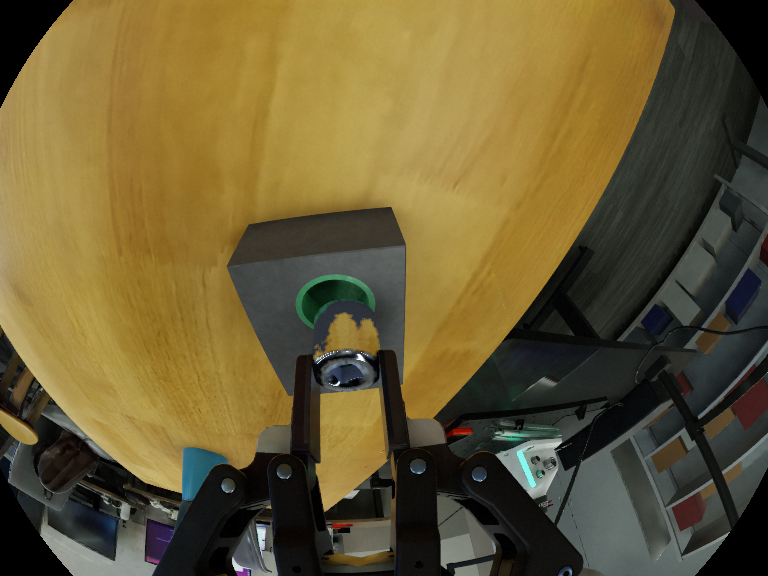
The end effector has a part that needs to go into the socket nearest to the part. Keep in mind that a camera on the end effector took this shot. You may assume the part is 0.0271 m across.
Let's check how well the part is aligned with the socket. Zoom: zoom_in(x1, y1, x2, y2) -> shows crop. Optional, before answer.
zoom_in(270, 250, 420, 400)
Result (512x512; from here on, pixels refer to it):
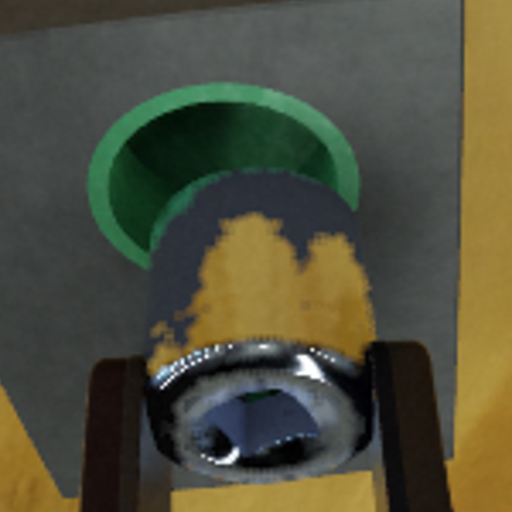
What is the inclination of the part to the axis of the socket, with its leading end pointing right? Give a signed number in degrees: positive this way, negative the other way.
1
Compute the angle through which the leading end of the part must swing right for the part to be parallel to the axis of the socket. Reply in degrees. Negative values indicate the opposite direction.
-1
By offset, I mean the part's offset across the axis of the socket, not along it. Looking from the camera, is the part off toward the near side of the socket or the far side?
Far side
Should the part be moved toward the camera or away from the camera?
toward the camera
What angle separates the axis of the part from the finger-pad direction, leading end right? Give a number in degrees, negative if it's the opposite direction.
-1
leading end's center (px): [256, 245]
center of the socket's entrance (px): [223, 194]
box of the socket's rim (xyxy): [107, 101, 339, 273]
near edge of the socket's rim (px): [220, 100]
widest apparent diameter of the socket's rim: 232 px
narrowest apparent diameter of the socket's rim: 172 px
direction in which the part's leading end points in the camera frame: [-0.11, -0.63, 0.77]
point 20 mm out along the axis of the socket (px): [226, 308]
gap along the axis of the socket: 8 mm
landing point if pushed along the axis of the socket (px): [254, 201]
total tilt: 1°
